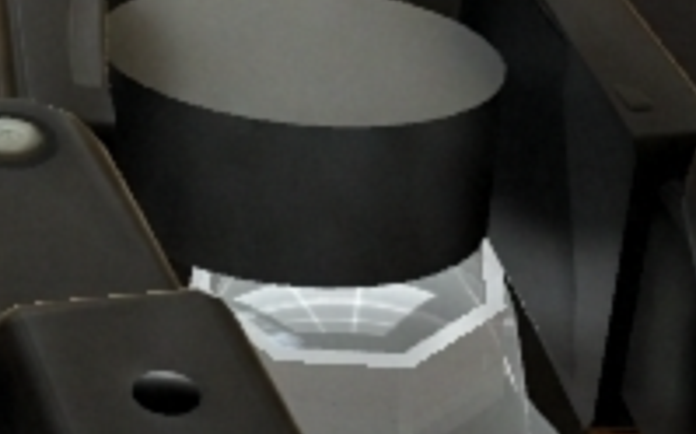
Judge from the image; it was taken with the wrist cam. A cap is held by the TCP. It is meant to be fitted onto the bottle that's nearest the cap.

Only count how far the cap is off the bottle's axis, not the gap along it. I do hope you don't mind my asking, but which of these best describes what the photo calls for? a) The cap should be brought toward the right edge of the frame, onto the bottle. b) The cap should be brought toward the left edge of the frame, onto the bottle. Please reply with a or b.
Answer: a

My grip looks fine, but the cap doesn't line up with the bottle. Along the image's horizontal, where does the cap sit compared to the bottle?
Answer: To the left of it.

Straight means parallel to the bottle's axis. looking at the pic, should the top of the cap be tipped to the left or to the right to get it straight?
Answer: left

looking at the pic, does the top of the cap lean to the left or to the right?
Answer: right

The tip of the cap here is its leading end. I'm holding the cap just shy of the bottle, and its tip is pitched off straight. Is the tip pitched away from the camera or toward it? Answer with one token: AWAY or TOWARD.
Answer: TOWARD

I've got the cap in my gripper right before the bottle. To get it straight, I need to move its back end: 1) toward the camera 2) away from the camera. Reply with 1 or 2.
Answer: 1
